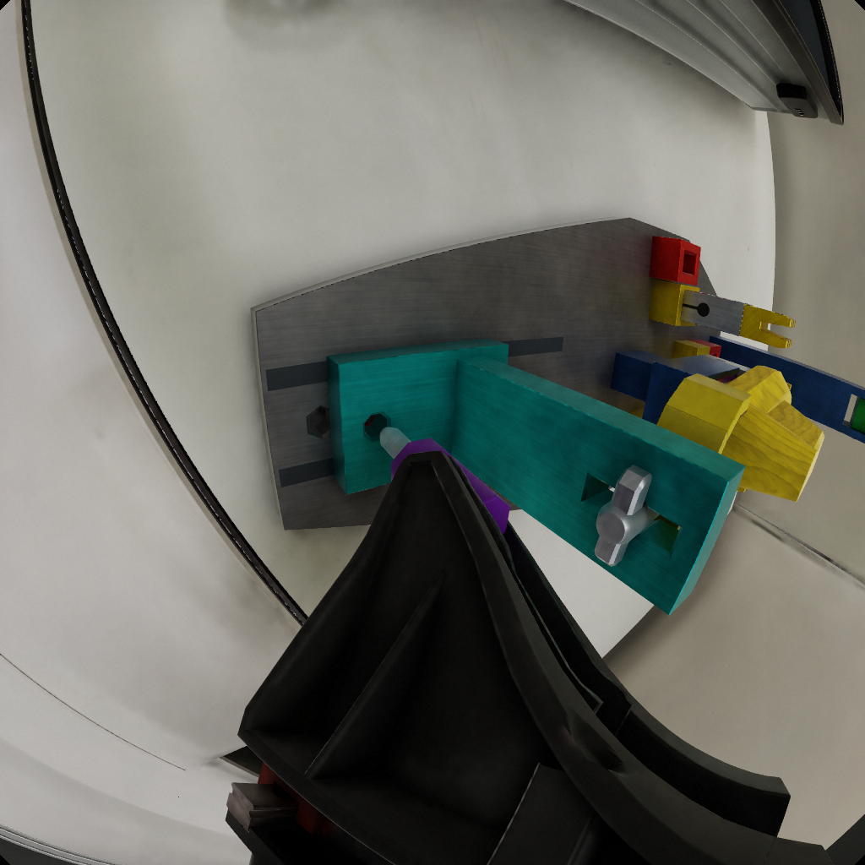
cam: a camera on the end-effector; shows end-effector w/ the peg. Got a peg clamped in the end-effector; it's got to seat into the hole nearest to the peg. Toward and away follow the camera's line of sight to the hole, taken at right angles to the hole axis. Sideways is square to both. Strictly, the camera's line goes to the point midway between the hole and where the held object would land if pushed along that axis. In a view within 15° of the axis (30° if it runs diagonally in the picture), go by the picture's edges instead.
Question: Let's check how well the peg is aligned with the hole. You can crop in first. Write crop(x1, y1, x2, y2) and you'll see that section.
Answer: crop(330, 380, 430, 480)
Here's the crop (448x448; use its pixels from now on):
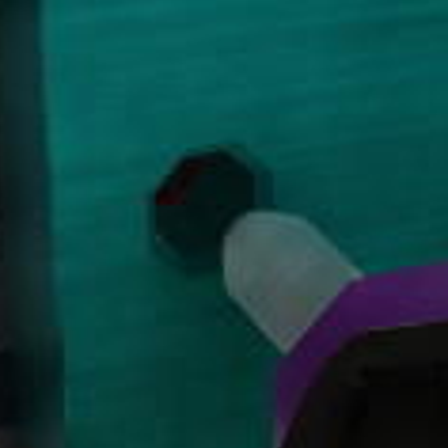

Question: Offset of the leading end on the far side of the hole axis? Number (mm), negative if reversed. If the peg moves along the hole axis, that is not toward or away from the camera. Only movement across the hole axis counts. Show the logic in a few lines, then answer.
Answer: Leading end at [252, 240], hole at [211, 209]
Gap along the axis ≈ 12.3 mm
Pushed straight in, it lands at [186, 186]
Its miss has a component of 33.7 px towards the camera
Scale that way ≈ 10.21 px/mm
Offset = 33.7 / 10.21 = 3.3 mm
=> -3.3

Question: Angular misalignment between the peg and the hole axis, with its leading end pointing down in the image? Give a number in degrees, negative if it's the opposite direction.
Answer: -3
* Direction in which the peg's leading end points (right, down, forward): [-0.49, -0.41, 0.77]
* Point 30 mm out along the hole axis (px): [390, 359]
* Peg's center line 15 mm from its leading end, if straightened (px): [345, 318]
